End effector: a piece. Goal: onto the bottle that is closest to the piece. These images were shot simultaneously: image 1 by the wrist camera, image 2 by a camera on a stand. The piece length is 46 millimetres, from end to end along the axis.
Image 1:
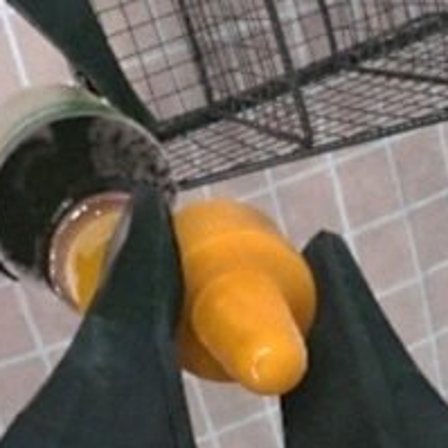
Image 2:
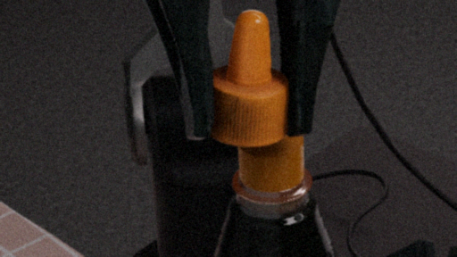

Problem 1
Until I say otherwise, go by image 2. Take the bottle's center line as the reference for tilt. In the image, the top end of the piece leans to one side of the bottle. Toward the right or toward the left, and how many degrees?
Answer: Toward the right, 5°

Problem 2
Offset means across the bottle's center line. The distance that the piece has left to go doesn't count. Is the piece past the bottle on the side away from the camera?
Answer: No

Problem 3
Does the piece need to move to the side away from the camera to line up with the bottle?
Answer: Yes

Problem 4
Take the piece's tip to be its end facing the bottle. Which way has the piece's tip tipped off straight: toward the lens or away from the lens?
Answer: Toward the lens, by 4°.

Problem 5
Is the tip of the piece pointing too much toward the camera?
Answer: Yes

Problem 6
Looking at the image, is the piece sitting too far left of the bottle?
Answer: Yes
